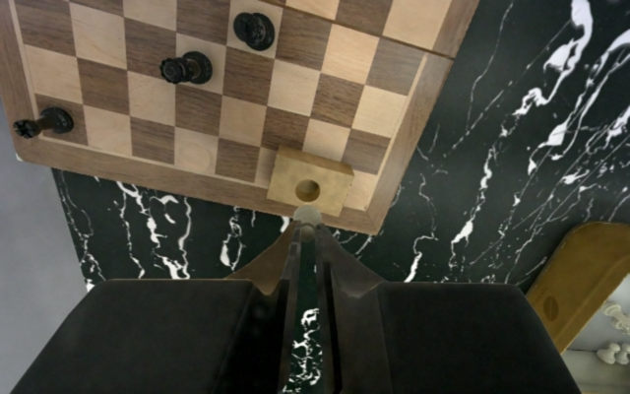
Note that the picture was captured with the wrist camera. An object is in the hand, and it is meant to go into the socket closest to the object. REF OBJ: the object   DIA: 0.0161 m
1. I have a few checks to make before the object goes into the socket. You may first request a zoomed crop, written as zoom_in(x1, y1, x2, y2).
zoom_in(240, 150, 370, 280)
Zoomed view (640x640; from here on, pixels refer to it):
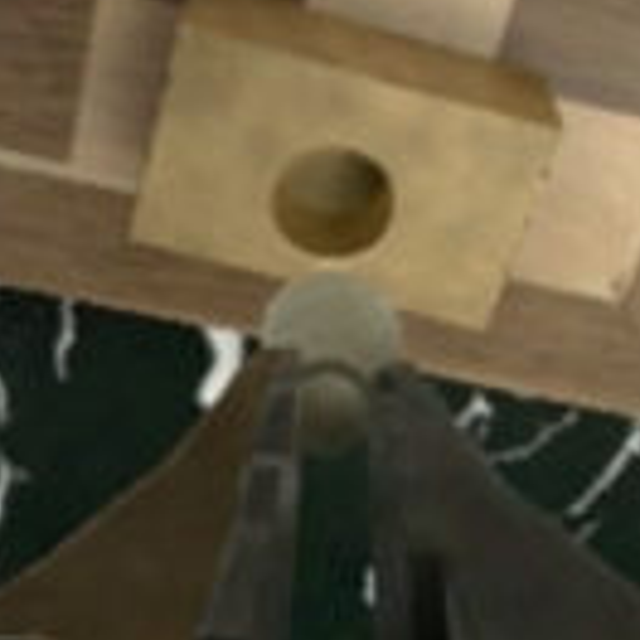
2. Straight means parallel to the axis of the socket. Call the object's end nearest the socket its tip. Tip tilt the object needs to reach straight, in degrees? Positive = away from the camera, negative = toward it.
-7°
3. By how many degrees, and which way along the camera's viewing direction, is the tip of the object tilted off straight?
7° away from the camera
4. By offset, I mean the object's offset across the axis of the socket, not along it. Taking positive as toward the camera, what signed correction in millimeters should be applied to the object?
-1.8 mm
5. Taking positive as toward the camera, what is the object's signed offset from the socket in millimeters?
+1.8 mm
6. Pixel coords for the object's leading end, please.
[331, 332]
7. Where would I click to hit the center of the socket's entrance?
[332, 203]
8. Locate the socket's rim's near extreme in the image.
[333, 146]
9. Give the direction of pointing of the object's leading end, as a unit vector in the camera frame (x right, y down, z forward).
[-0.01, -0.35, 0.94]
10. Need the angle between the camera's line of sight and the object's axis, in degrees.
25 deg
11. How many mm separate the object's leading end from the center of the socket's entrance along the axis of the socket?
38.2 mm
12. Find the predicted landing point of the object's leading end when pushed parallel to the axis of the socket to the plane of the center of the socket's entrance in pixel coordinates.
[333, 192]
